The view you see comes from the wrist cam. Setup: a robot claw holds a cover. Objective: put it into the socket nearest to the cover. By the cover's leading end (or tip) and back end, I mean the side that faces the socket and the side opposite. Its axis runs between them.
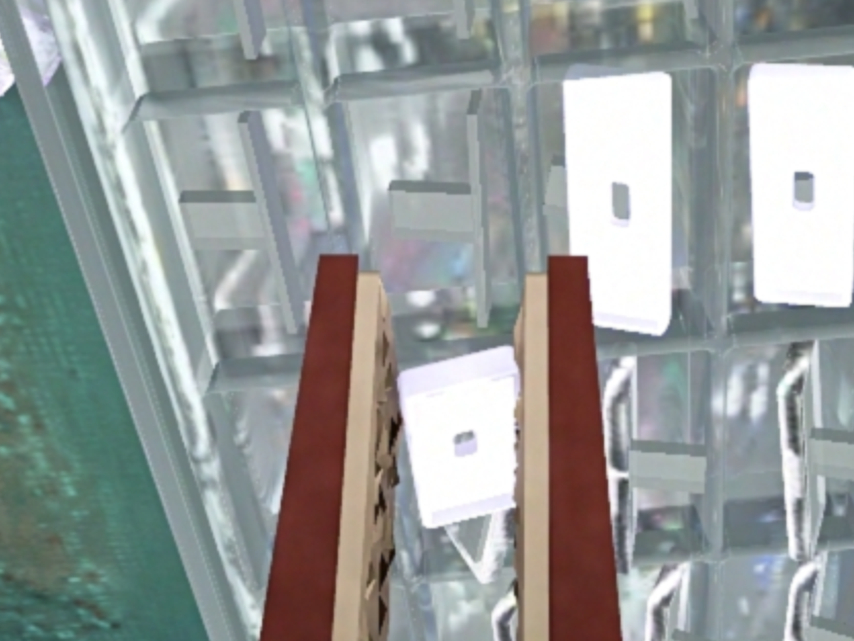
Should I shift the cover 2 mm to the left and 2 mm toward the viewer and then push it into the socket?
Not yet. Tilt the cover's back end 13° to the left and 19° toward the viewer, pivoting on its leading end. Then make that move, and guide it straight in.
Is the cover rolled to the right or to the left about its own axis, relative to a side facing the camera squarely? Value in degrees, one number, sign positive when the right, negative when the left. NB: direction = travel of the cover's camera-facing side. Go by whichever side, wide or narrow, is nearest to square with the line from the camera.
+4
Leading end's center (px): [462, 430]
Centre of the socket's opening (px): [435, 238]
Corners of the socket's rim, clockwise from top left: [320, 106], [509, 87], [534, 353], [371, 368]
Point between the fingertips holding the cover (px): [457, 329]
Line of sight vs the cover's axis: 66°
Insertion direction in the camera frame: [-0.03, -0.67, 0.74]
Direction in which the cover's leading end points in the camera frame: [-0.25, -0.85, 0.47]
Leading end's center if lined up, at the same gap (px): [438, 418]
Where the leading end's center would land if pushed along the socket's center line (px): [455, 251]
